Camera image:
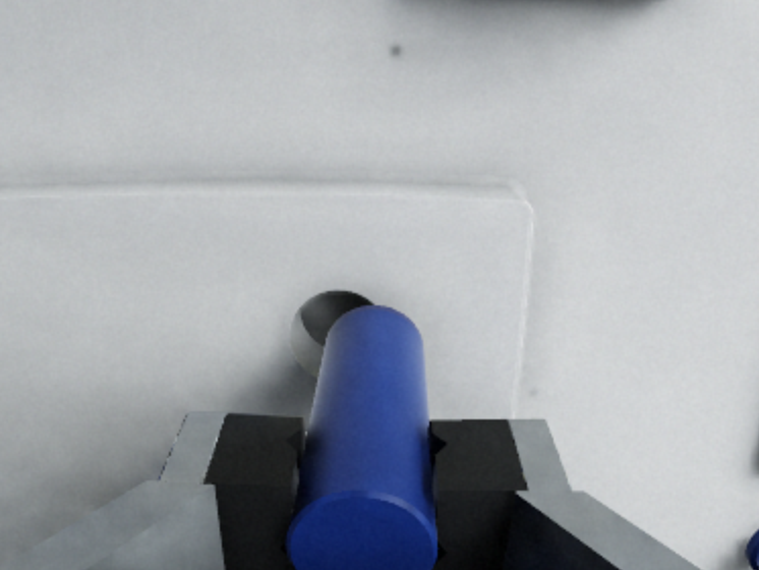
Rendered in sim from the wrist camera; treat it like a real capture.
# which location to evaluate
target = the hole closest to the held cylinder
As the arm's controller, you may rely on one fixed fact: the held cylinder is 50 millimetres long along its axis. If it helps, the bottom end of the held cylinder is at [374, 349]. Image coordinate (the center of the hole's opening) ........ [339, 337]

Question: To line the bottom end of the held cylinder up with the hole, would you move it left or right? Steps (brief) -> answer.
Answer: Leading end at [374, 349], hole at [339, 337]
Gap along the axis ≈ 4.5 mm
Pushed straight in, it lands at [375, 339]
Its miss has a component of 36.1 px right
Scale that way ≈ 5.87 px/mm
Offset = 36.1 / 5.87 = 6.1 mm
So: Left
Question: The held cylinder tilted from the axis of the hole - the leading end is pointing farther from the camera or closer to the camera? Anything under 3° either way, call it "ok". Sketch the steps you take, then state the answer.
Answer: If it were straight, the held cylinder would be seen about 22° from end-on
It's seen about 26° from end-on
Its rear end leans 26 - 22 = 4° farther from the camera, so its leading end points closer to the camera
So: Closer
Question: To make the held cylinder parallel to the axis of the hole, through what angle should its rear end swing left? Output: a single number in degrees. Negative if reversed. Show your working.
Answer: Leading end at [374, 349]
30 mm back along its center line: [368, 451]
If it were straight, that would be at [368, 439]
The difference has a component of 1.8 px right
At about 7.8 px/mm, that's 1.8 / 7.8 = 0.2 mm
Its rear end leans asin(0.2 / 30) = 0° that way
So: 0
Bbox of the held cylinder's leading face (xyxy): [325, 303, 423, 392]
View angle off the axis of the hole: 22°
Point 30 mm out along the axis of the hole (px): [322, 420]
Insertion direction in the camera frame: [0.07, -0.37, 0.93]
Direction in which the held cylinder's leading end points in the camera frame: [0.06, -0.42, 0.90]
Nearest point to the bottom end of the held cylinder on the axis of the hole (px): [337, 347]
